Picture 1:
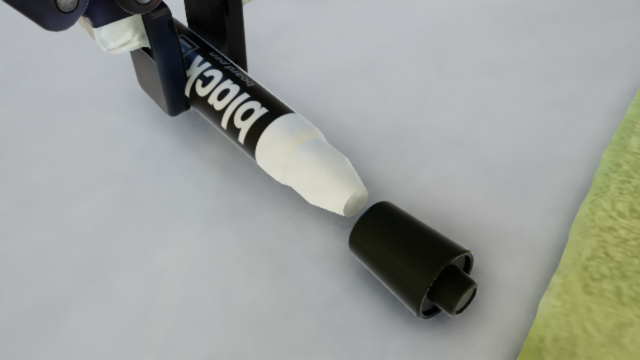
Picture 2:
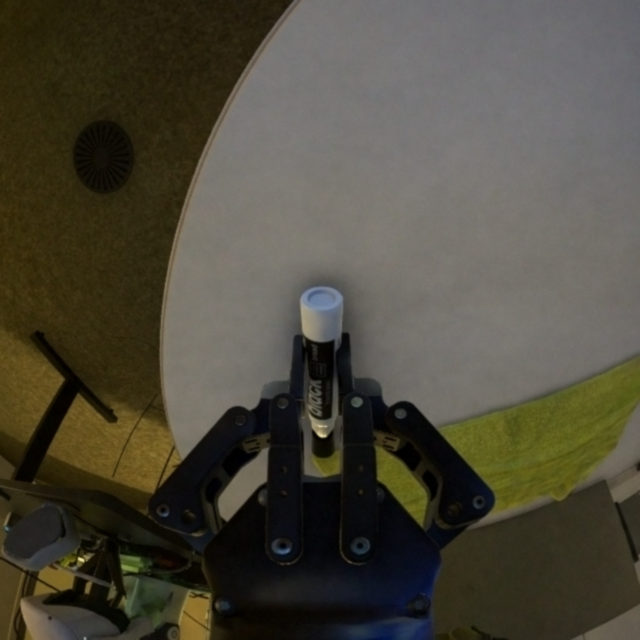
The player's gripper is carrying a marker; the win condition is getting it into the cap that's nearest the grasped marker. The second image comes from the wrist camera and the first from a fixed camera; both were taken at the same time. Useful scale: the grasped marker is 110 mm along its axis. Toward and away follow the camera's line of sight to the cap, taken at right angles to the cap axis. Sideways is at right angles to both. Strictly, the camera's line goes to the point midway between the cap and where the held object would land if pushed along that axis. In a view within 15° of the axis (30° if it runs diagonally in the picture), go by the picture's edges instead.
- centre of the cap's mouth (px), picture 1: [371, 228]
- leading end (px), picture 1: [355, 203]
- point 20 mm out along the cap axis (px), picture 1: [316, 185]
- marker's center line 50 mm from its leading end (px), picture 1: [235, 103]
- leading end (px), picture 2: [322, 432]
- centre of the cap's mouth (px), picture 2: [322, 431]
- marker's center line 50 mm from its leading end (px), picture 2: [322, 386]
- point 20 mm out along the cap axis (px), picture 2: [321, 415]
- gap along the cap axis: 6 mm
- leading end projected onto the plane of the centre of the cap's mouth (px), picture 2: [323, 436]
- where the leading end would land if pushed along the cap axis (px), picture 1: [372, 215]

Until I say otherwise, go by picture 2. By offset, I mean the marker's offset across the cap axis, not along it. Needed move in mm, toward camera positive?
-4 mm

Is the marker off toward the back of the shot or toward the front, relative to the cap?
Toward the front

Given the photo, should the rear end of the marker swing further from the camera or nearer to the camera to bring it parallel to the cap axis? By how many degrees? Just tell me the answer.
further, 2°

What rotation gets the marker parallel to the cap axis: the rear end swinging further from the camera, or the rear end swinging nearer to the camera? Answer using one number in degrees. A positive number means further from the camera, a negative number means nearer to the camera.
2

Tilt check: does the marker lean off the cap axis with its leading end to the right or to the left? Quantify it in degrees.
left, 1°

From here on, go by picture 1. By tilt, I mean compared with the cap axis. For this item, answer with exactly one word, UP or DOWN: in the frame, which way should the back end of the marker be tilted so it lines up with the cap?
DOWN

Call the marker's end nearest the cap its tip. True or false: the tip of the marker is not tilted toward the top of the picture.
True

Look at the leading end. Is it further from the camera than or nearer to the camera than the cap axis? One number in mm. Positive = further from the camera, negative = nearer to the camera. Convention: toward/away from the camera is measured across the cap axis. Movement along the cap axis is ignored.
-3
